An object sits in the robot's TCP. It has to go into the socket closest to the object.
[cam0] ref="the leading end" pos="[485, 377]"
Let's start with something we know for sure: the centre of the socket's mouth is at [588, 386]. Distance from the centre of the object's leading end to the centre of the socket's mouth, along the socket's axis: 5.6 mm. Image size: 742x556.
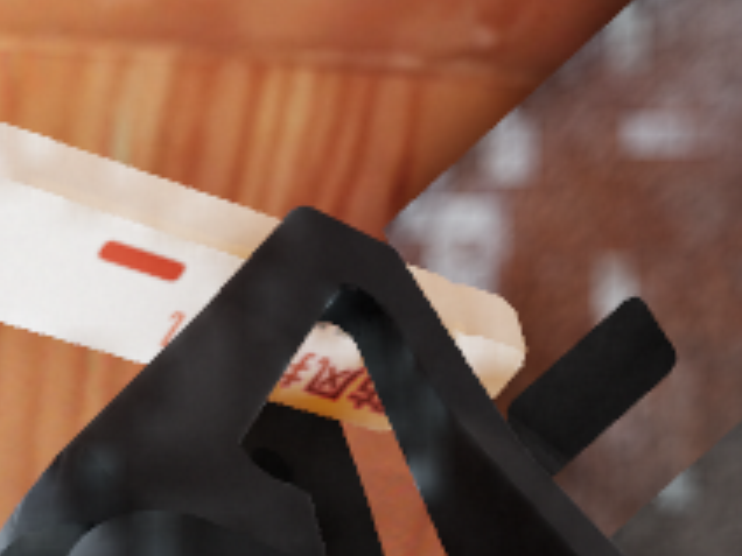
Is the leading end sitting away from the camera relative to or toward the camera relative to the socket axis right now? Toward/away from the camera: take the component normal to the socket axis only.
away

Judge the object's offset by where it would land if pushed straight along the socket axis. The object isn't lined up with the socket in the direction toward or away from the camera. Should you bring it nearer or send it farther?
Nearer

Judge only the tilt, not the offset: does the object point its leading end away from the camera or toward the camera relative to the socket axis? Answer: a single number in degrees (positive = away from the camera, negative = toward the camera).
-8

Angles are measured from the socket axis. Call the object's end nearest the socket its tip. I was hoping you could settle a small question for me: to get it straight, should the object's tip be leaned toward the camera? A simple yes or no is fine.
No

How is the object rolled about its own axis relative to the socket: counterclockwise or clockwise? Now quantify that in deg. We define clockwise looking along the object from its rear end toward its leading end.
9° clockwise

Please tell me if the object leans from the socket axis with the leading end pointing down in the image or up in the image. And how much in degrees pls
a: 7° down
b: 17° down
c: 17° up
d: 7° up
c

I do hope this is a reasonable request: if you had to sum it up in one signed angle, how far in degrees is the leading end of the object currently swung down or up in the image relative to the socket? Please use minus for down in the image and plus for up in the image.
+17°

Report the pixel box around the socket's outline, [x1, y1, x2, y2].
[501, 289, 683, 490]

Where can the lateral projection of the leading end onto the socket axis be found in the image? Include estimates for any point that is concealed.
[562, 365]

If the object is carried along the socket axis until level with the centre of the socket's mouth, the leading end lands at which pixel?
[511, 397]

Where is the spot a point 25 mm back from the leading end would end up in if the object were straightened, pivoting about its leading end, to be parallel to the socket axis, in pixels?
[360, 280]
